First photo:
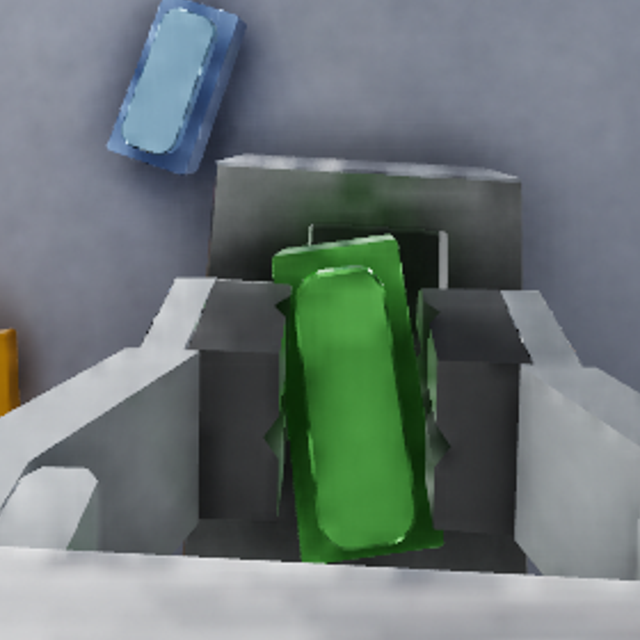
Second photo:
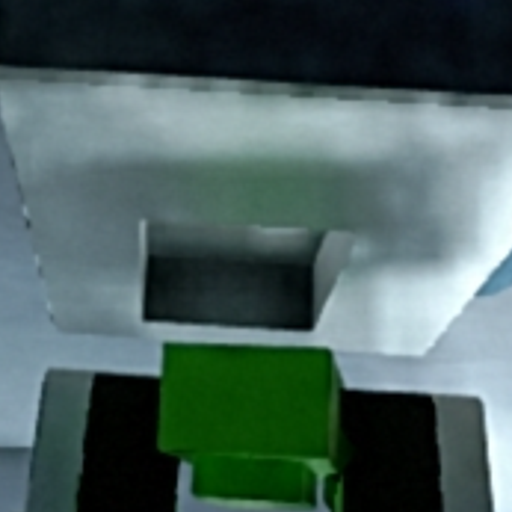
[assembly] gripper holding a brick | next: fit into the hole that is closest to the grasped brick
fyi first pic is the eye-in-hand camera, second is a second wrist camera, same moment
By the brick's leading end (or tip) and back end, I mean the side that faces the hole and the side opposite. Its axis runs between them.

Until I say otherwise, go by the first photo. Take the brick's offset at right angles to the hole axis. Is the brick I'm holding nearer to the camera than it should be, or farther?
It's nearer than it should be.

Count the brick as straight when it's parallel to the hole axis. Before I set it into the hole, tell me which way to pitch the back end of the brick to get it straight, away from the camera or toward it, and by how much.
Away from the camera by 6°

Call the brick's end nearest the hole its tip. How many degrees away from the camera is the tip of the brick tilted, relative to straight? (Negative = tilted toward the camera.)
6°

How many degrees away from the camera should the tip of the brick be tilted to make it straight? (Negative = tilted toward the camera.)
-6°

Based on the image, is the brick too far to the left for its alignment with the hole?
Yes

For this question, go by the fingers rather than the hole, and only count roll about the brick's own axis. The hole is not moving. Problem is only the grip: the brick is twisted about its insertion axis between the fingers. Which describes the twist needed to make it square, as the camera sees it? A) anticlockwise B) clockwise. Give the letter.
B

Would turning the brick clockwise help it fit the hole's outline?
Yes.

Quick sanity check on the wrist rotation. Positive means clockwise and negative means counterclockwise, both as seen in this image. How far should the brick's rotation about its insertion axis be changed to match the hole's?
11°

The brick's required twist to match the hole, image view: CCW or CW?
CW
